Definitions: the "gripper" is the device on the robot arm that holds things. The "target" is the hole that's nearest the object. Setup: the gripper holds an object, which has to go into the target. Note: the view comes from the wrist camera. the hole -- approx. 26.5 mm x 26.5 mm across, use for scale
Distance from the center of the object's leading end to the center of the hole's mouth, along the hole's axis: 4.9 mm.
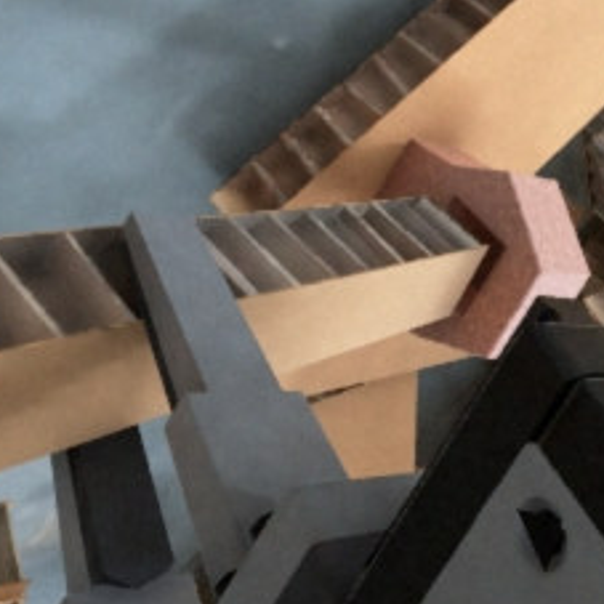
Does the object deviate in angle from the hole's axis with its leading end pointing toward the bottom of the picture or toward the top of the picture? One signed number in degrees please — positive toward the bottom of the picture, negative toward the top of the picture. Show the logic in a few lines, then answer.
Leading end at (439, 254)
50 mm back along its center line: (340, 275)
If it were straight, that would be at (321, 245)
The difference has a component of 27.9 px toward the bottom of the picture
At about 3.99 px/mm, that's 27.9 / 3.99 = 7.0 mm
Its back end leans asin(7.0 / 50) = 8° that way, so its leading end points toward the top of the picture
Answer: -8
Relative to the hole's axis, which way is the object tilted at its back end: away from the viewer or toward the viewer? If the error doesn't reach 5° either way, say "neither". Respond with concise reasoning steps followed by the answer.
If it were straight, the object would be seen about 40° from end-on
It's seen about 32° from end-on
Its back end leans 40 - 32 = 8° toward the viewer, so its leading end points away from the viewer
Answer: toward
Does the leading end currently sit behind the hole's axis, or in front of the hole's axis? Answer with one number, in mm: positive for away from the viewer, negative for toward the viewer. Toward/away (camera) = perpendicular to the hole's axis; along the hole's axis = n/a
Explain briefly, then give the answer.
Leading end at (439, 254), hole at (458, 253)
Gap along the axis ≈ 4.9 mm
Pushed straight in, it lands at (449, 254)
Its miss has a component of 8.8 px away from the viewer
Scale that way ≈ 2.43 px/mm
Offset = 8.8 / 2.43 = 3.6 mm
Answer: 3.6
